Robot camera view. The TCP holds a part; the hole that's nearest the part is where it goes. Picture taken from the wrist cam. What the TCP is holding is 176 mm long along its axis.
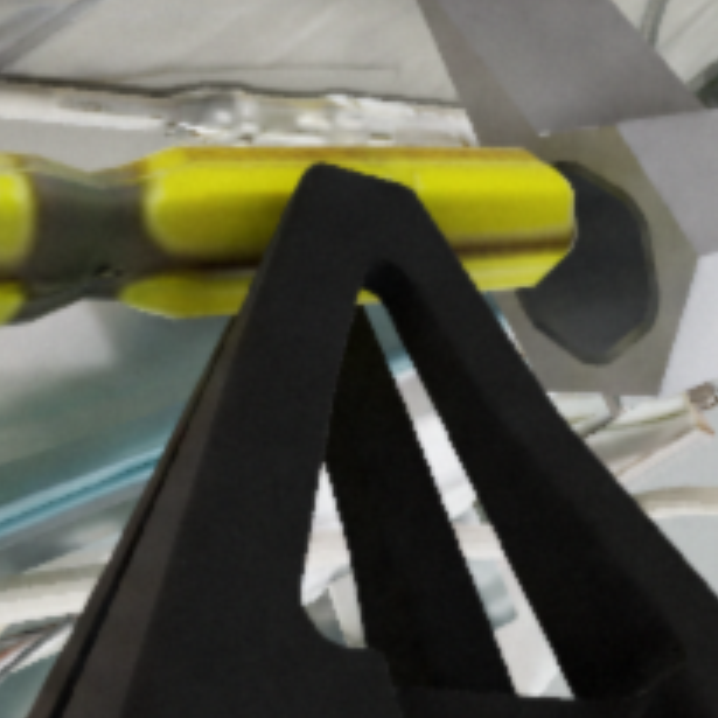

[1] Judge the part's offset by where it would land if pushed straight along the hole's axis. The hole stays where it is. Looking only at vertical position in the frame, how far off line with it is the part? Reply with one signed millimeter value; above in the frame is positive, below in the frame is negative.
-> +6.9 mm
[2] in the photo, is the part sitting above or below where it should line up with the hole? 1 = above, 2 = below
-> 1
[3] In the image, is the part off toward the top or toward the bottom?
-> Top
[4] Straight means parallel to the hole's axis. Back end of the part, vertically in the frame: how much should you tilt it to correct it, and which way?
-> 8°, down
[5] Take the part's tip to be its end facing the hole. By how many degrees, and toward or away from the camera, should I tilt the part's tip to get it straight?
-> 4 degrees, away from the camera.
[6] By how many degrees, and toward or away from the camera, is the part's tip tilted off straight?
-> 4 degrees, toward the camera.
